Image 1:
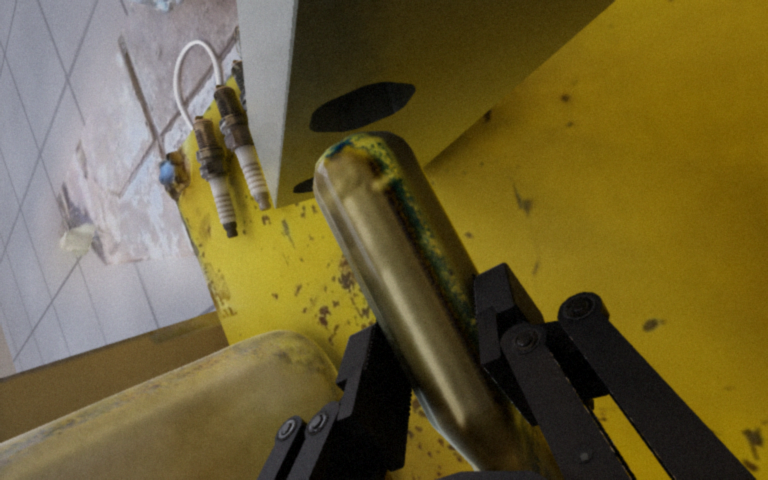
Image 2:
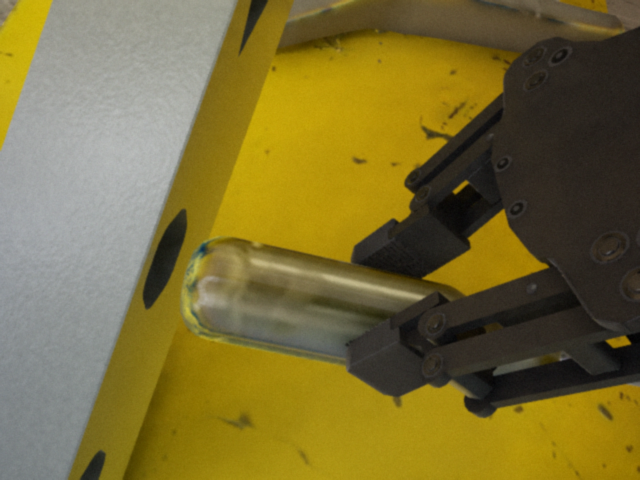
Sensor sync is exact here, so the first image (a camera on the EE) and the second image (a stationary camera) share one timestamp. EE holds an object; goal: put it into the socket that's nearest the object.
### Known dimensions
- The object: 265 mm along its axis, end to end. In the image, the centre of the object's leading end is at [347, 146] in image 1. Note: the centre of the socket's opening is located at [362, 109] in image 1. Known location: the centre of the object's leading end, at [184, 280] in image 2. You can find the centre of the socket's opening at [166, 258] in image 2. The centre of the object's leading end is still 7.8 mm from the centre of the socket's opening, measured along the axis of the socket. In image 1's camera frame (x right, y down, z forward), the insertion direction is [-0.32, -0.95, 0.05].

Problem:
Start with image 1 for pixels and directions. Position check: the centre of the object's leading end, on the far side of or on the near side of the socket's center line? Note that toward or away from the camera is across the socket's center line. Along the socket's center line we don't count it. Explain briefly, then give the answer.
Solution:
Image 1: leading end at [347, 146], socket at [362, 109]
Image 2: leading end at [184, 280], socket at [166, 258]
Let g be the gap along the axis, d the offset away from image 1's camera, and s the offset to the right in image 1
s ≈ -6.5 mm
In image 1 it looks 7.6 mm out along the axis: 0.95 g + 0.33 d + 0.01 s = 7.6
In image 2 it looks 3.6 mm across the axis (down is positive): 0.9 d - 0.44 s = 3.6
Solving: g = 7.8 mm, d = 0.8 mm
=> Far side

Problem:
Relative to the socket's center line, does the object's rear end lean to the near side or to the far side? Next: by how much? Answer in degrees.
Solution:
Near side, 5°

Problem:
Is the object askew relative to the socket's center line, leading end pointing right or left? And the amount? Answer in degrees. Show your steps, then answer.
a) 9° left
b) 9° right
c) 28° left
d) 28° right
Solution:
Leading end at [347, 146]
50 mm back along its center line: [437, 318]
If it were straight, that would be at [408, 328]
The difference has a component of 30.2 px right
At about 3.97 px/mm, that's 30.2 / 3.97 = 7.6 mm
Its rear end leans asin(7.6 / 50) = 9° that way, so its leading end points left
=> a

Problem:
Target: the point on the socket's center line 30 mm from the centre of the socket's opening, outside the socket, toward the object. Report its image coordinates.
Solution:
[398, 218]

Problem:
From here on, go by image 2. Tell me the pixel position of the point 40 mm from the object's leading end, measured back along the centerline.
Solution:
[331, 311]

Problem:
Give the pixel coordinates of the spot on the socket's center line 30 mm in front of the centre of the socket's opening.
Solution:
[269, 296]

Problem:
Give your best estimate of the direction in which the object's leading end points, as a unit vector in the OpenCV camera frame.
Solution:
[-0.97, -0.22, -0.13]

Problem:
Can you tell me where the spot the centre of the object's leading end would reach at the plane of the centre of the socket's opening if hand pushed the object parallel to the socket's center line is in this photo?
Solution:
[156, 270]

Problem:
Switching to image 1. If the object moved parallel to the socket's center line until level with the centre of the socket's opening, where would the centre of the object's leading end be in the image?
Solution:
[338, 118]
